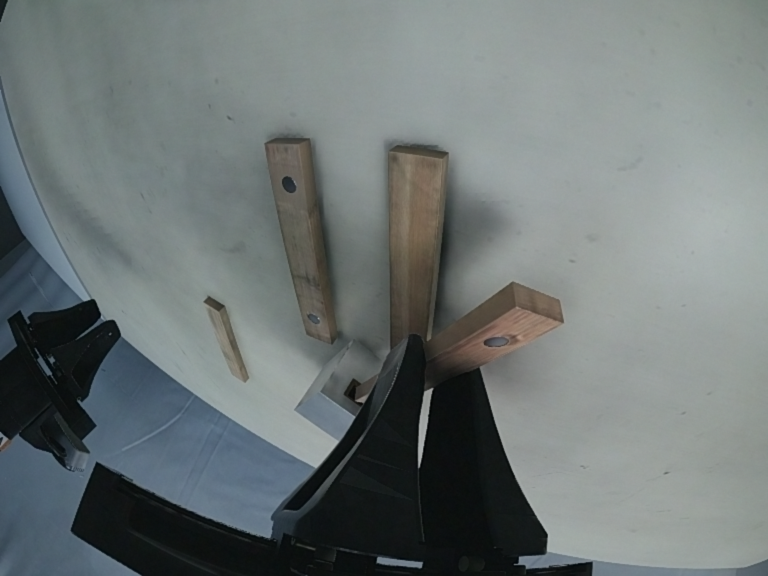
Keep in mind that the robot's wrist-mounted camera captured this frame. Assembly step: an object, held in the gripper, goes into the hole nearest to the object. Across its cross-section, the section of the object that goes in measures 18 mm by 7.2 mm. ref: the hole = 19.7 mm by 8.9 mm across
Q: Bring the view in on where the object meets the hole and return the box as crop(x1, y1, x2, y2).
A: crop(320, 350, 420, 450)
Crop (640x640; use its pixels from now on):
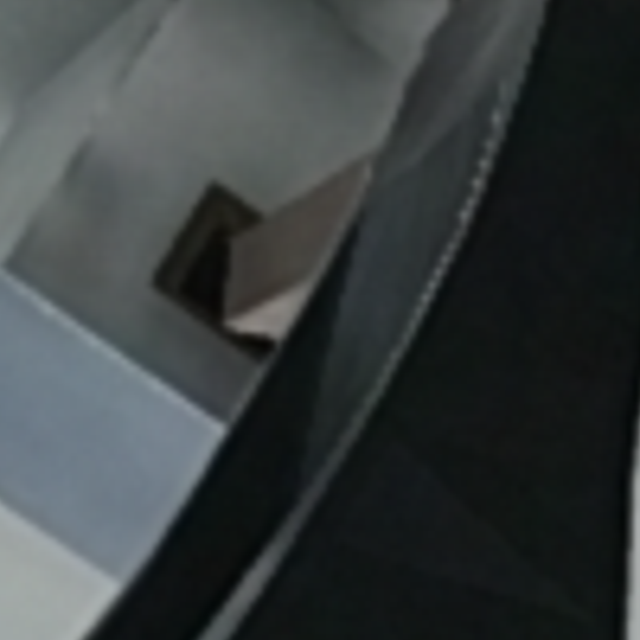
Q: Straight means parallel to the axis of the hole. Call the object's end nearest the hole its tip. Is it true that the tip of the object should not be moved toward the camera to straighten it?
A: No
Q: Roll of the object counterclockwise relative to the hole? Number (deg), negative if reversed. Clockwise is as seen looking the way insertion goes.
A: +25
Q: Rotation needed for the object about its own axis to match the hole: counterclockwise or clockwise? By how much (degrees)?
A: 25° clockwise
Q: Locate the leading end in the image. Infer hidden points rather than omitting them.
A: (334, 302)
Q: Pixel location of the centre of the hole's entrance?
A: (301, 317)
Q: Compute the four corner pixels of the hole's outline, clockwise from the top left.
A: (228, 203), (421, 341), (375, 429), (176, 290)
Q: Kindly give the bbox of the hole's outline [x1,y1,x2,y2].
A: [176, 203, 421, 429]
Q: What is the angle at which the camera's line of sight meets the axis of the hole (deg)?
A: 29
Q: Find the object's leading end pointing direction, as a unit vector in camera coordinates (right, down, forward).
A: [-0.40, 0.46, 0.79]
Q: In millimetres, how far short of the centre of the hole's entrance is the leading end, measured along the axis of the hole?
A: 5.5 mm
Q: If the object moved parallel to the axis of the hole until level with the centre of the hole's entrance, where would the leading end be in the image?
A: (303, 318)
